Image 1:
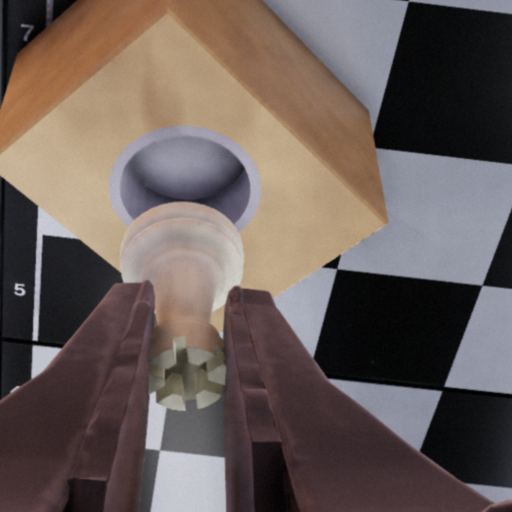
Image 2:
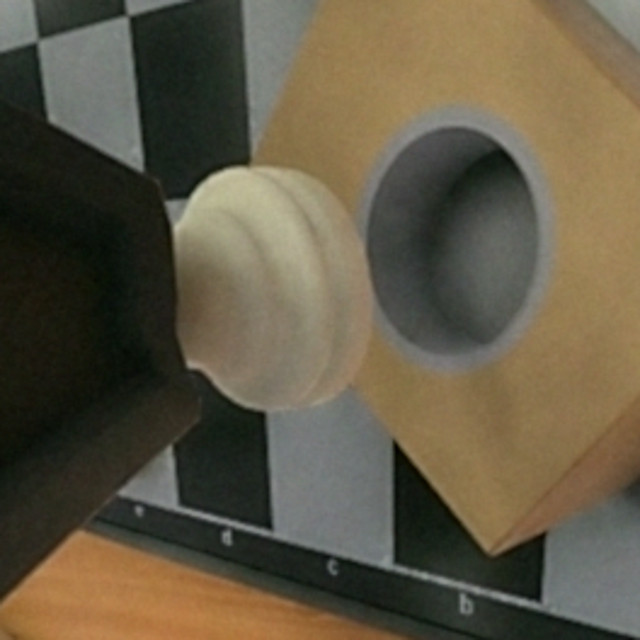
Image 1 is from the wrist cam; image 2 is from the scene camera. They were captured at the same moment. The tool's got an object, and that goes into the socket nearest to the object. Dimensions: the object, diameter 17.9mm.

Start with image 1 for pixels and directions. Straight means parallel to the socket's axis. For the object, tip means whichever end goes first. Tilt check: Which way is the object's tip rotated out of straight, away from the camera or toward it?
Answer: The tip is rotated 3° away from the camera.

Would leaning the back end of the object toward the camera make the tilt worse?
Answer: Yes

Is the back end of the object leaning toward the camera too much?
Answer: Yes

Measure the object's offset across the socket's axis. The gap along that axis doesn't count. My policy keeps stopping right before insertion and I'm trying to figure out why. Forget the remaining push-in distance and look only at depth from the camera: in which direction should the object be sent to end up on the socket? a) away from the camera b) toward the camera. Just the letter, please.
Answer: a

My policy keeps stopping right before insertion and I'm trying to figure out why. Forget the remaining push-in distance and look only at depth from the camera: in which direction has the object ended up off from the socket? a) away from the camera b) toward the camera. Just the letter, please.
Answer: b

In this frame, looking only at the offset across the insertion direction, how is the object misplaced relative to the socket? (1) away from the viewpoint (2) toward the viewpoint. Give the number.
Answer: 2

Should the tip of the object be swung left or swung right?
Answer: It should be swung right.

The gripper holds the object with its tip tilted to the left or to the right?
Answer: The tip is tilted to the left.
